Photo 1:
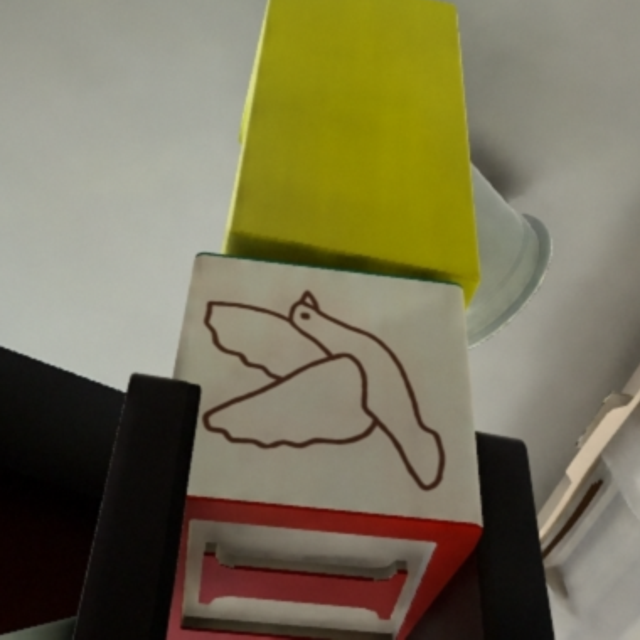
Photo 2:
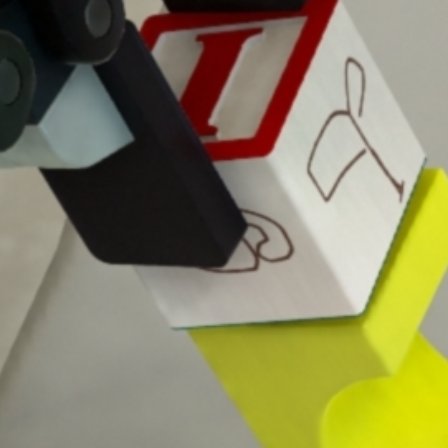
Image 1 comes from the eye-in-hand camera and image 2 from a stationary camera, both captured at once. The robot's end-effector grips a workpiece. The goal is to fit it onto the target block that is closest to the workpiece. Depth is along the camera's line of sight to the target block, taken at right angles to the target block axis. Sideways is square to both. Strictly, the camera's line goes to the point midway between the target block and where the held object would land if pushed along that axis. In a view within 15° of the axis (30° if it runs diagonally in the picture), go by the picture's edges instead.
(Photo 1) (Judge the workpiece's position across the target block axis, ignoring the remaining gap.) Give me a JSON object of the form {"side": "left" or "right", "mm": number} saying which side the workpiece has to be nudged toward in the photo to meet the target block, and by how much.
{"side": "right", "mm": 1.7}

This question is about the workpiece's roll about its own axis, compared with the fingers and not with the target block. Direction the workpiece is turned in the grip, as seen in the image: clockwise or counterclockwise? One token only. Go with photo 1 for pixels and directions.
counterclockwise

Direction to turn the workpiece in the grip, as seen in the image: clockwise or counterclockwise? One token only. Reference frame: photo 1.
clockwise

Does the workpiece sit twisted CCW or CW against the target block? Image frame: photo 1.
It sits twisted 5° CCW.
